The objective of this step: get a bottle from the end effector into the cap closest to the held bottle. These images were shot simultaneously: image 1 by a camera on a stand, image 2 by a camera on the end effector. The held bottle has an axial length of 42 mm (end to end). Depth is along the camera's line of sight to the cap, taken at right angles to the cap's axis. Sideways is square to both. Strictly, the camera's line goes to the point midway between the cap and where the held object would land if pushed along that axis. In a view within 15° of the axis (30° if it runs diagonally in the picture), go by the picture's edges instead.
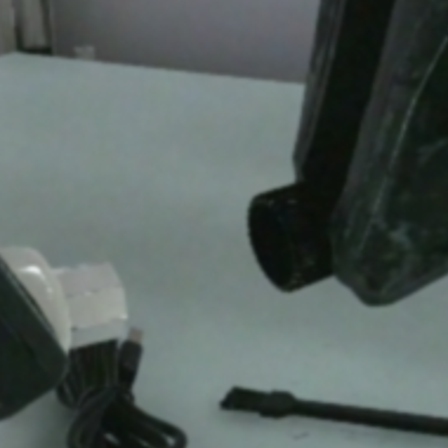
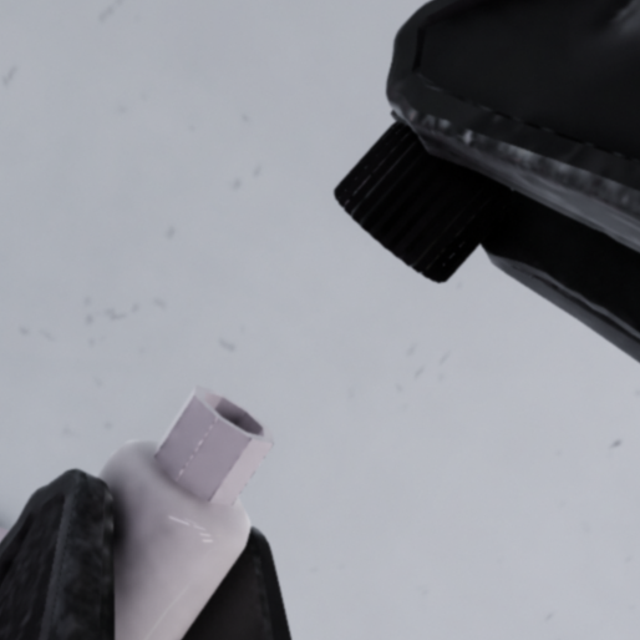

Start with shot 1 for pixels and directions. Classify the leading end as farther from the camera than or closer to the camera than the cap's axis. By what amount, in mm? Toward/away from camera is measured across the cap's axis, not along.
0.4 mm closer
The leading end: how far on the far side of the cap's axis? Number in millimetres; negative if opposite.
-0.4
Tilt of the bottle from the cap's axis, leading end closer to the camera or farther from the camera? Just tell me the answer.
Farther
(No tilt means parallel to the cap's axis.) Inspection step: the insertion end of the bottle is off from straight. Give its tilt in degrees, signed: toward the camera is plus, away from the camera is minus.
-8°
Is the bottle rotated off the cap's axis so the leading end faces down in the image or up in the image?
Down
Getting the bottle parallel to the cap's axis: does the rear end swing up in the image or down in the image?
Down
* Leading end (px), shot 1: [108, 298]
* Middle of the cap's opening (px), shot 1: [270, 244]
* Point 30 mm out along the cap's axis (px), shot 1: [93, 305]
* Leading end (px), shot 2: [234, 413]
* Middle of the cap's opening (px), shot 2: [387, 237]
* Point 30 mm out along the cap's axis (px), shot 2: [220, 423]
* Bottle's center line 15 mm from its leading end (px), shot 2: [169, 511]
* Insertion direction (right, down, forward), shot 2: [0.59, -0.73, -0.34]
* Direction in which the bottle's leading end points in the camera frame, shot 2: [0.51, -0.83, -0.21]
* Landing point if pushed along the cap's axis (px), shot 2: [389, 240]
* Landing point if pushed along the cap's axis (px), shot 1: [271, 242]
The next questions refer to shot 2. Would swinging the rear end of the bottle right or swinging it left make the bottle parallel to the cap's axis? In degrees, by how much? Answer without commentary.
8° left
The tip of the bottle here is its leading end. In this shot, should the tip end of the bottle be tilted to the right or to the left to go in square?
It should be tilted to the right.
